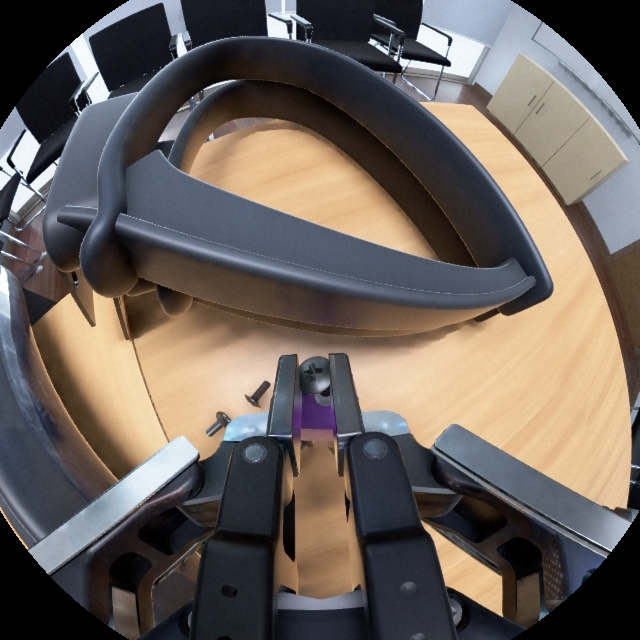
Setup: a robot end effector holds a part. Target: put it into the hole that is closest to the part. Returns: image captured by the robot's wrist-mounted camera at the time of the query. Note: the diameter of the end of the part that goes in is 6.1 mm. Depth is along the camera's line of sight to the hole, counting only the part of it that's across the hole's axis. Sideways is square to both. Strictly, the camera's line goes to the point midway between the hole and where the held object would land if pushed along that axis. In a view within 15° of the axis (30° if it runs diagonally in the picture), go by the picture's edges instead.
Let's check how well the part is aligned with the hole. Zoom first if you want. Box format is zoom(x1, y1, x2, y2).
zoom(300, 360, 400, 460)
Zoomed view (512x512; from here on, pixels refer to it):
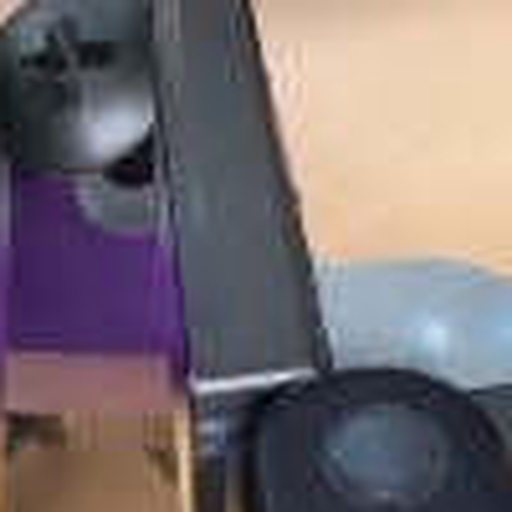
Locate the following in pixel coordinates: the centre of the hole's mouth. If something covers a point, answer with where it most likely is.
x=134, y=175
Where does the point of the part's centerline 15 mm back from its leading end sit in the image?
x=79, y=82
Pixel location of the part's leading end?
x=141, y=158
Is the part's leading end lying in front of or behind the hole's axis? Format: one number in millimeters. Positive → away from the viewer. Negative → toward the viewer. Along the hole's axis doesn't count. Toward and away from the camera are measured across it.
-7.1
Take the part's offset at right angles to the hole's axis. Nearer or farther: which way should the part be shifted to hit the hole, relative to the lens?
Farther
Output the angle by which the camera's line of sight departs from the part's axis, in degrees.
27°
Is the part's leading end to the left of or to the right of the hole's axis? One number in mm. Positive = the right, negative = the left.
1.2
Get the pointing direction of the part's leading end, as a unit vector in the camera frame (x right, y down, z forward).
[0.31, 0.58, 0.75]
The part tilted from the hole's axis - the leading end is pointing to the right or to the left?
Right
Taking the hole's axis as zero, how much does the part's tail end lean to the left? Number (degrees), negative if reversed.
6
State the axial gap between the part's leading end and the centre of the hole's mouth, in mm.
18.0 mm
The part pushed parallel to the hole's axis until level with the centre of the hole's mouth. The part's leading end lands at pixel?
x=177, y=231
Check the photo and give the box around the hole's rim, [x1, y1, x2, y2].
[78, 124, 191, 228]
